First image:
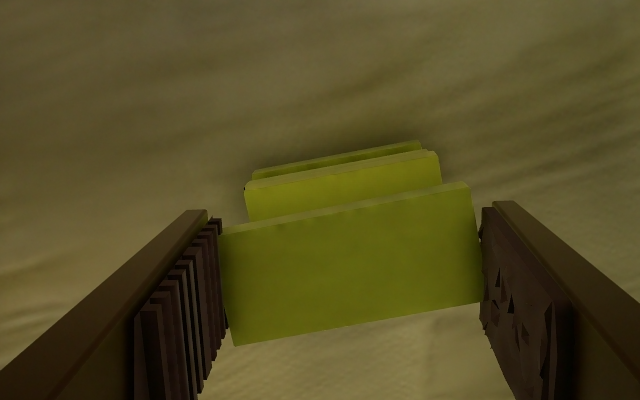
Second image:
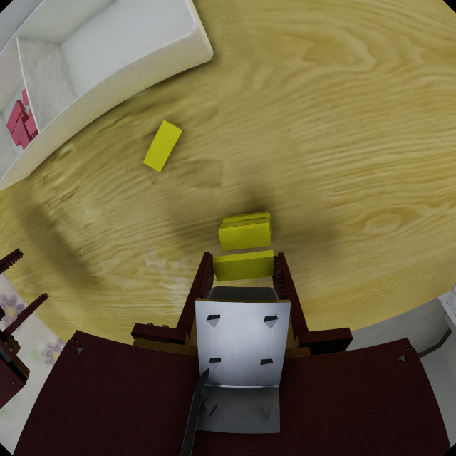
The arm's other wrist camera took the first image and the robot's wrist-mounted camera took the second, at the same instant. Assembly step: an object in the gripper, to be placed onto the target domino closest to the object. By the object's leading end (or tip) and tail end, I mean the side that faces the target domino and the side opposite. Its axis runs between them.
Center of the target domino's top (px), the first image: (347, 215)
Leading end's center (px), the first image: (348, 258)
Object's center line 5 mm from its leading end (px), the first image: (348, 265)
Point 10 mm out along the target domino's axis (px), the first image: (347, 226)
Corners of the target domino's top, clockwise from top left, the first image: (241, 190), (438, 153), (452, 240), (260, 274)
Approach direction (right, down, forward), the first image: [0.04, -0.22, 0.97]
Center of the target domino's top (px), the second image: (245, 239)
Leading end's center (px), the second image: (244, 263)
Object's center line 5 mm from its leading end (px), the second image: (244, 267)
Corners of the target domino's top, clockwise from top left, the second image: (217, 232), (269, 226), (271, 245), (222, 251)
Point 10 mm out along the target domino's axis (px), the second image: (244, 245)
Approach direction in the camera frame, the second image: [0.08, -0.50, 0.87]
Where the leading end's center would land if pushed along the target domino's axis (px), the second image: (244, 239)
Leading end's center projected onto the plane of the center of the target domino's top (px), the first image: (348, 213)
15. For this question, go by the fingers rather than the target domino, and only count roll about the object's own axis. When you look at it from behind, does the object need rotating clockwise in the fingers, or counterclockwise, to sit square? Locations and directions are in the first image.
clockwise
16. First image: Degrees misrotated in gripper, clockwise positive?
-10°
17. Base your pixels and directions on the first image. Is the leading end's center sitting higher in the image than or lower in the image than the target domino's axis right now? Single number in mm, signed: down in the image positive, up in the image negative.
-0.4
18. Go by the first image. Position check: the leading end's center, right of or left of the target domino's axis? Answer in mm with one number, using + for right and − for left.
0.2
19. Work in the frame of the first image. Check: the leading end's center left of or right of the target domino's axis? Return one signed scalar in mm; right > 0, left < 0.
0.2
